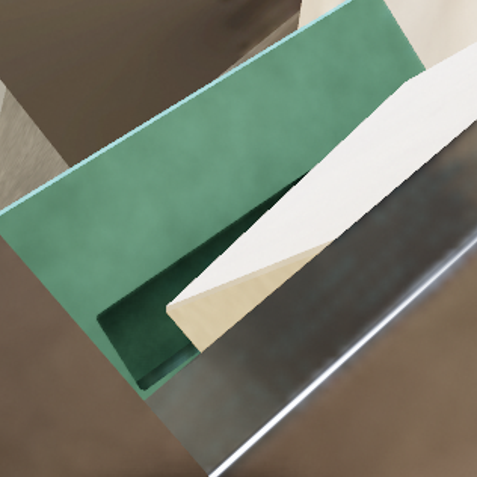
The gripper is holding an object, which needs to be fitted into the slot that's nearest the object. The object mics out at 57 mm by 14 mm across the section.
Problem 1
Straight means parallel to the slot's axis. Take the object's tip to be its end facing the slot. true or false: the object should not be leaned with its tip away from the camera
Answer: true
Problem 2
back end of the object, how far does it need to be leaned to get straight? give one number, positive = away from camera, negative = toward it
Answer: +7.3°
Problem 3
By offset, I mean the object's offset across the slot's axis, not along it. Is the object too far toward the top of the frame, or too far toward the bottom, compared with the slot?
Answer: Too far toward the top
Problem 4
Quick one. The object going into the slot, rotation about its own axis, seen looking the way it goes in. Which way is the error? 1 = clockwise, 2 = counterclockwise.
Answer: 2
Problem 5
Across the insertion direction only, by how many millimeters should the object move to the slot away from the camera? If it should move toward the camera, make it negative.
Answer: +4 mm
